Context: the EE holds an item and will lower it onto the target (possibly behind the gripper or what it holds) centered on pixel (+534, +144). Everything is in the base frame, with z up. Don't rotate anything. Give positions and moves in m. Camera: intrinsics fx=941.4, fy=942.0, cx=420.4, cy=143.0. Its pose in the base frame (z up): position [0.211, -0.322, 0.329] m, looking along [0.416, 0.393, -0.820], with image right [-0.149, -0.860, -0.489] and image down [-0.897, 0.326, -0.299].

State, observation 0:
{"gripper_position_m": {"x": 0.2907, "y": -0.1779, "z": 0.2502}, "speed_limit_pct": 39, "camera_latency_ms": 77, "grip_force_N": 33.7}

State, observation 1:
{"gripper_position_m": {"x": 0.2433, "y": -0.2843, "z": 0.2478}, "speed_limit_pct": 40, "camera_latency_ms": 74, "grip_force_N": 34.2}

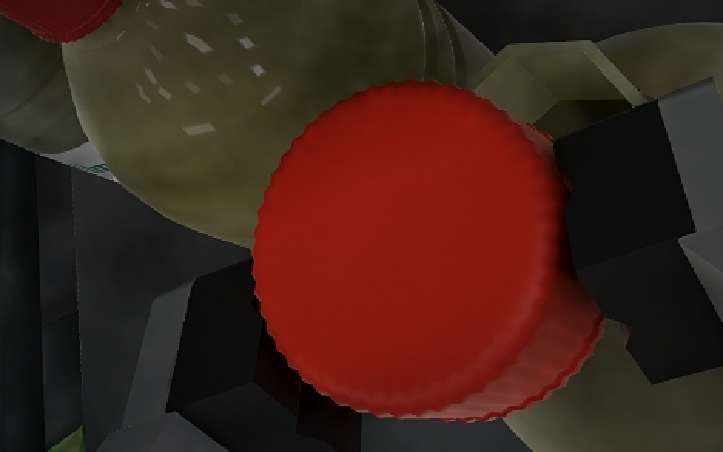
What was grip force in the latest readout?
34.2 N
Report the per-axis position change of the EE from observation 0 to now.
{"x": -0.0474, "y": -0.1064, "z": -0.0024}
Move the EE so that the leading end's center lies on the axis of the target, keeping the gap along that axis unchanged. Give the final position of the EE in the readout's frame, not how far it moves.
{"x": 0.2551, "y": -0.2928, "z": 0.2478}
